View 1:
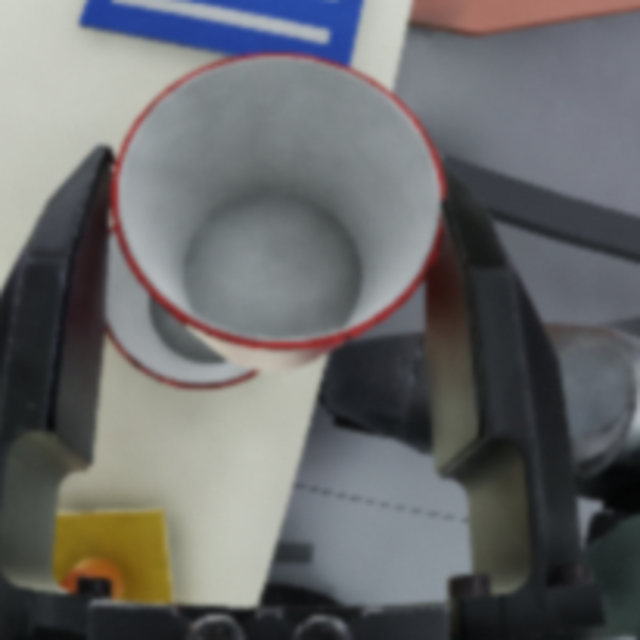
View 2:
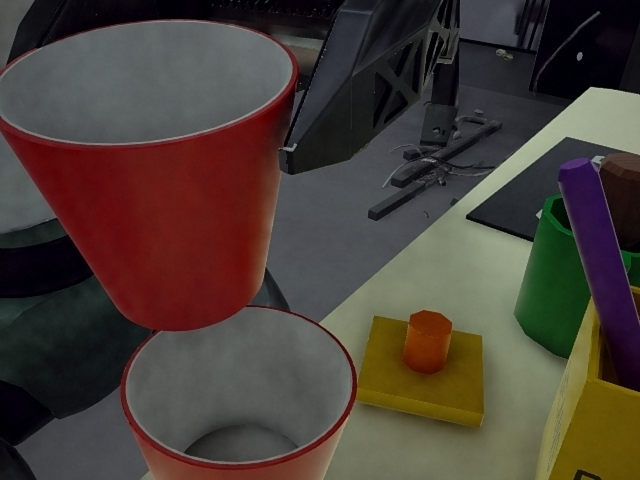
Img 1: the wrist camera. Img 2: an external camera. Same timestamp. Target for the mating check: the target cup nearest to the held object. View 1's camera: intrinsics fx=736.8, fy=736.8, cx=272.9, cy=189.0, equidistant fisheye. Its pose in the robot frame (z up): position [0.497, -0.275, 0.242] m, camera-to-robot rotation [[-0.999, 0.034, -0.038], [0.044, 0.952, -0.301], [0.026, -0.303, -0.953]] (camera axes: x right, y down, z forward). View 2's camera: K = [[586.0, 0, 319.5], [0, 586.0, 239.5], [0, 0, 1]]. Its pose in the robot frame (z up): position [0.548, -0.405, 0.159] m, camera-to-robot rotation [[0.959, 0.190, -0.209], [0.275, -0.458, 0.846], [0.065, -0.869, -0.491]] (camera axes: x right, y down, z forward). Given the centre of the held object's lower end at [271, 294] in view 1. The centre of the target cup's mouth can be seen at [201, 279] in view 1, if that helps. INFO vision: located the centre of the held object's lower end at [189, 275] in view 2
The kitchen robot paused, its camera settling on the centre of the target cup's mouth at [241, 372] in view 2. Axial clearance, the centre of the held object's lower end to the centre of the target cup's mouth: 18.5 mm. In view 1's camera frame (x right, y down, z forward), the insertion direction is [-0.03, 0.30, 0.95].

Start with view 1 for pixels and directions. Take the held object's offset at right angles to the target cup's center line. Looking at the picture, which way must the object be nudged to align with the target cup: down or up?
Up
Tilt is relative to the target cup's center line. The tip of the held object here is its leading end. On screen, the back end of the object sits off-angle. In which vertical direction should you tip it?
Down
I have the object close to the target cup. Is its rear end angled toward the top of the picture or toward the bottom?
Top
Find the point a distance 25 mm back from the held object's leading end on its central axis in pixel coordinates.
[274, 248]
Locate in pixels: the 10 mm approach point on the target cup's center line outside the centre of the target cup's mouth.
[198, 272]
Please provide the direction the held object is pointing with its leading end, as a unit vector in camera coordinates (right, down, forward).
[-0.03, 0.48, 0.88]
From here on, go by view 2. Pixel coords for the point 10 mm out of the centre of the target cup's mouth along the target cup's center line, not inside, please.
[241, 338]
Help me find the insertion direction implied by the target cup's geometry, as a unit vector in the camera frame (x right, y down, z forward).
[-0.07, 0.87, 0.49]
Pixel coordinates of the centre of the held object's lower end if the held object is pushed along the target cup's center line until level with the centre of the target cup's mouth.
[192, 337]
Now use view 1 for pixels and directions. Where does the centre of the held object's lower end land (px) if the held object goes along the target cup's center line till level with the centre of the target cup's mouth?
[269, 307]
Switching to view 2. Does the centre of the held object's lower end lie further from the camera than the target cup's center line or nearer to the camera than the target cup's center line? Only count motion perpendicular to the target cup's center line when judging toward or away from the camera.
further
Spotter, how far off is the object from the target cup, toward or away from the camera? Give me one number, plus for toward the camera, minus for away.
-14 mm
